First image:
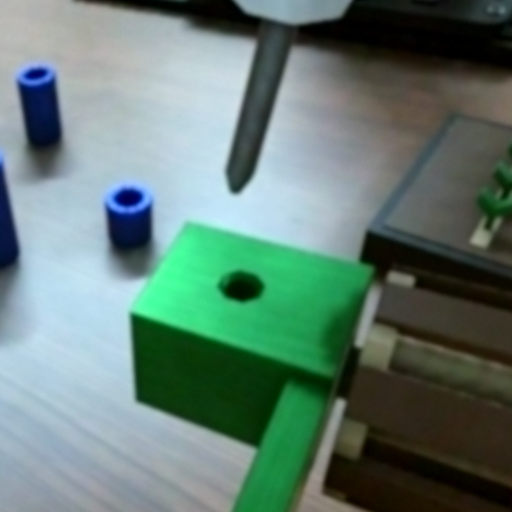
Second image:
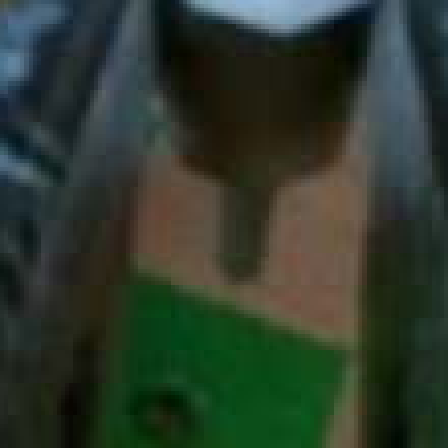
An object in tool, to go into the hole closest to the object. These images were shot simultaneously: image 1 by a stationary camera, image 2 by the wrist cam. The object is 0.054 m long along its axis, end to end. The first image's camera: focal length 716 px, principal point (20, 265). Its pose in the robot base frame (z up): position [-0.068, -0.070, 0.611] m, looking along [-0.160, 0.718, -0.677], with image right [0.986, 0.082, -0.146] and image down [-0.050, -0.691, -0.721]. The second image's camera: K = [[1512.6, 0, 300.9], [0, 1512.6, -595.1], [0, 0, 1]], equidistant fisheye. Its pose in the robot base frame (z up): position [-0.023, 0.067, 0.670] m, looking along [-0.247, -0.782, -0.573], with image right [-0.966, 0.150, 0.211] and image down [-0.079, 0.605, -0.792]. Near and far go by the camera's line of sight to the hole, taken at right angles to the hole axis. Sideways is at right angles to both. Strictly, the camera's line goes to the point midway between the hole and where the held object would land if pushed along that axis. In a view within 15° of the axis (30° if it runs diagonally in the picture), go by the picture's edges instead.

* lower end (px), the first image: (234, 192)
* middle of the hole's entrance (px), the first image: (240, 286)
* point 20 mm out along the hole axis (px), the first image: (248, 200)
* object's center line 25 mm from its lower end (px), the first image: (273, 46)
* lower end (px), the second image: (239, 278)
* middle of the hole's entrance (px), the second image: (168, 410)
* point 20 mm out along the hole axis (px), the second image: (199, 355)
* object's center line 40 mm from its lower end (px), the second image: (262, 50)
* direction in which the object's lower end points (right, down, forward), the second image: [-0.07, 0.83, 0.55]
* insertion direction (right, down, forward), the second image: [-0.21, 0.79, 0.57]
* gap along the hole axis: 26.2 mm
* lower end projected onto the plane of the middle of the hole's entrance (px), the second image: (193, 361)
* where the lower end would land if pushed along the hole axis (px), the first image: (226, 308)

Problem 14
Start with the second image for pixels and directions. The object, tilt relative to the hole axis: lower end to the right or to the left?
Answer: right

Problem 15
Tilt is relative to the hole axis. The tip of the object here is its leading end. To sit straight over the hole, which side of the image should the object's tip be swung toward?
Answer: Left

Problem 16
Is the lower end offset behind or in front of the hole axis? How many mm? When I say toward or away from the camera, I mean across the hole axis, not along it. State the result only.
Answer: behind, 6.2 mm

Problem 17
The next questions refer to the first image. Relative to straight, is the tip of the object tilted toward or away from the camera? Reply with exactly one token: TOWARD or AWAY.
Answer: AWAY

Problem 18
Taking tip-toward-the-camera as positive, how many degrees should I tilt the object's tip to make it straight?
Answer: 2 degrees
